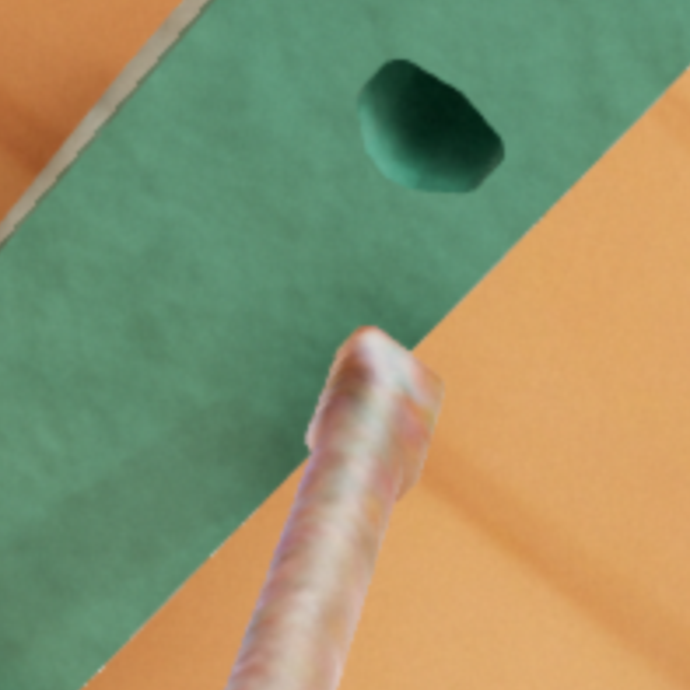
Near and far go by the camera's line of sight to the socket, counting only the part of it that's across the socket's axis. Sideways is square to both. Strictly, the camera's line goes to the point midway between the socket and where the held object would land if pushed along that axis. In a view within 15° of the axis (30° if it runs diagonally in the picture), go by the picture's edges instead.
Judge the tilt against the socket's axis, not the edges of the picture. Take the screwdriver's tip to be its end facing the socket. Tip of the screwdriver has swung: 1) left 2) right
1
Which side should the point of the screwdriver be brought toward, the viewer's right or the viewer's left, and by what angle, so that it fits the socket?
The viewer's right, 4°
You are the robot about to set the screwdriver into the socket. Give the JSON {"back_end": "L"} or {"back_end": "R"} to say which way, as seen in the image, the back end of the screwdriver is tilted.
{"back_end": "R"}
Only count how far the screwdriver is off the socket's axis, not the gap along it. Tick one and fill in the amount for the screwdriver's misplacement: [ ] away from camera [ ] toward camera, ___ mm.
Away from camera, 9 mm
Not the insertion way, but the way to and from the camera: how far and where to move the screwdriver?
9 mm closer to the camera
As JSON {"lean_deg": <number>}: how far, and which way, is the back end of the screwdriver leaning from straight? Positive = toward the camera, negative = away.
{"lean_deg": 8}
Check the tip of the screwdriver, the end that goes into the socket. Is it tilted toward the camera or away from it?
Away from it
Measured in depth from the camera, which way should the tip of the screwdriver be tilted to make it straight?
Toward the camera
